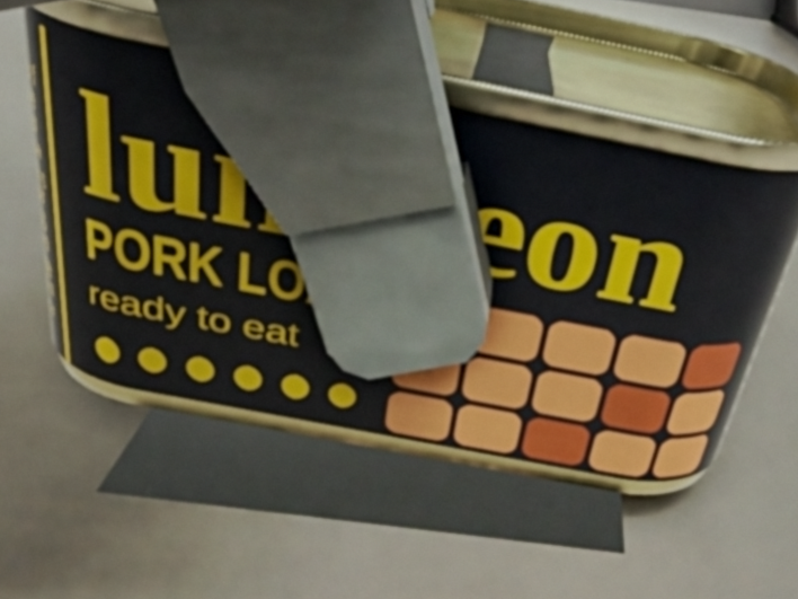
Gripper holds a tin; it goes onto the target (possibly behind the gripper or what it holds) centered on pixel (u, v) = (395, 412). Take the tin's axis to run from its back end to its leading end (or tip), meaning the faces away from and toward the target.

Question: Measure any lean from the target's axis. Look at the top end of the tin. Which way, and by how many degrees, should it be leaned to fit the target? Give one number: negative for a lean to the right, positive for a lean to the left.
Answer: +3.7°

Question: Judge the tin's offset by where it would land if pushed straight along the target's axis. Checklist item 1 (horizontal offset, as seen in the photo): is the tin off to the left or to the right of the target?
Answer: Right
